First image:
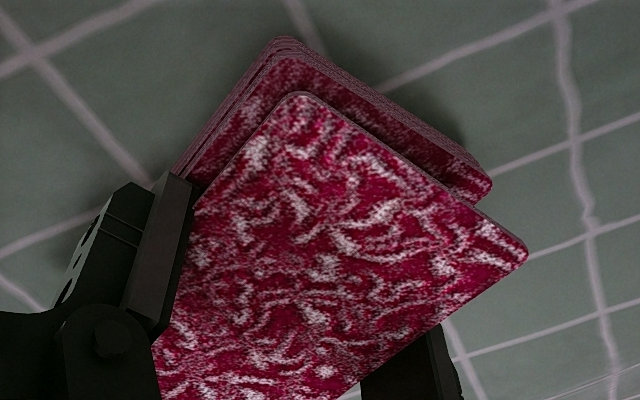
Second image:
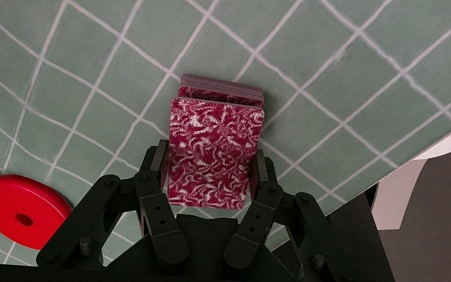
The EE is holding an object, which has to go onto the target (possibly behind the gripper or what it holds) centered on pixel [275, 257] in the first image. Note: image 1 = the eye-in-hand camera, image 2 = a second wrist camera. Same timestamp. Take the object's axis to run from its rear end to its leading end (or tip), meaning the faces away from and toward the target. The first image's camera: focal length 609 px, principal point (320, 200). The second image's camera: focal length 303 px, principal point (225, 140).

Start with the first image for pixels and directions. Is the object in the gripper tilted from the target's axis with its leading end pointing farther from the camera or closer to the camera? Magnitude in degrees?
farther, 5°

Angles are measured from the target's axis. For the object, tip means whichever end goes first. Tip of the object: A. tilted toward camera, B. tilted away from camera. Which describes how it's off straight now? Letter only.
B

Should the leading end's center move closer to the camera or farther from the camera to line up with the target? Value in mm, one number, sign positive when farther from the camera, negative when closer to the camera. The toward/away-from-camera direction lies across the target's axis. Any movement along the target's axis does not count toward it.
-0.1

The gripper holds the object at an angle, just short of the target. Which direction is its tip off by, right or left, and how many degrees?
Right, 7 degrees

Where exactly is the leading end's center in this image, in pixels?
(281, 304)

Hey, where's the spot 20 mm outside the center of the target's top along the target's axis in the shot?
(284, 329)

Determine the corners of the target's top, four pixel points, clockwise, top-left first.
(285, 45), (500, 181), (269, 384), (66, 328)

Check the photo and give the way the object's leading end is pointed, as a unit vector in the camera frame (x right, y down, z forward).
[-0.03, -0.61, 0.79]

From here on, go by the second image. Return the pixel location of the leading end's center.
(210, 158)

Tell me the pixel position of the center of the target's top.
(214, 147)

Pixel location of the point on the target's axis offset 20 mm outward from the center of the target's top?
(209, 163)

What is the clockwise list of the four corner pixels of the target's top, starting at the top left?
(177, 84), (266, 100), (244, 199), (173, 185)

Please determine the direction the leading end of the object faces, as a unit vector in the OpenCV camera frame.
[0.00, -0.54, 0.84]

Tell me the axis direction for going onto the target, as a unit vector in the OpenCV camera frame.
[0.15, -0.53, 0.84]

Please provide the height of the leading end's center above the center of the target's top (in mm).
13.4 mm

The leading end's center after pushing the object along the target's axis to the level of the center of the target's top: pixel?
(214, 147)

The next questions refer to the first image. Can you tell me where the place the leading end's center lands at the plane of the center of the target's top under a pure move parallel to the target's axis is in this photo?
(275, 258)
